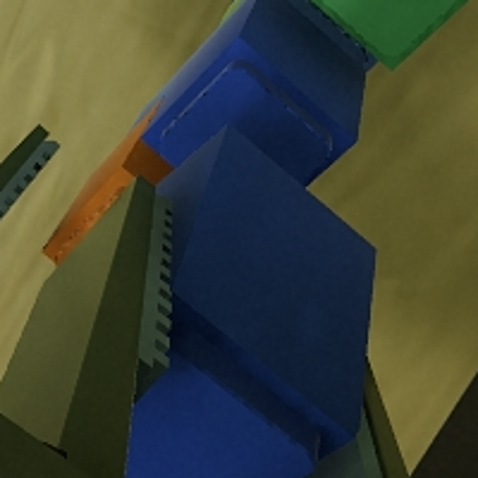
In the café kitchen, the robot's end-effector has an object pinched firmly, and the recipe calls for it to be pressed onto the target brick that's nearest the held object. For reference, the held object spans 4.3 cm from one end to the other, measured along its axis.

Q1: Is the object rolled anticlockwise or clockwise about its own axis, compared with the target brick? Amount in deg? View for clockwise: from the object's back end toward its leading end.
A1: 2° clockwise
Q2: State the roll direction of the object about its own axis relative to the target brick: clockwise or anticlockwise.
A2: clockwise
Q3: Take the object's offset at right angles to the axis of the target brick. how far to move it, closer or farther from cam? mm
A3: farther, 3.8 mm
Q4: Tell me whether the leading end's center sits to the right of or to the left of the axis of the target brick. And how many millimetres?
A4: 4.4 mm right
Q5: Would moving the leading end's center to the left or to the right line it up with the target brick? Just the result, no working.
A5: left
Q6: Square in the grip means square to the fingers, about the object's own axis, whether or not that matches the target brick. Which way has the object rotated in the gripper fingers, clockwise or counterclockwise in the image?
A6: Clockwise
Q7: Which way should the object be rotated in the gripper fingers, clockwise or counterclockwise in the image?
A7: Counterclockwise
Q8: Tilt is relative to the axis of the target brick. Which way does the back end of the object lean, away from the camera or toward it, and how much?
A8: Away from the camera, 8 degrees.
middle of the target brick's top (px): (241, 149)
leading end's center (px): (237, 237)
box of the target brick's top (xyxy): [149, 60, 338, 233]
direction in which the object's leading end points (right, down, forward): [0.25, -0.51, 0.83]
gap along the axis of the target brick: 37.8 mm
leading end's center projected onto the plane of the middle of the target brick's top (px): (268, 140)
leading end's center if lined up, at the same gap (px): (205, 247)
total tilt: 8°
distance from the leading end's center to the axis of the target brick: 5.8 mm
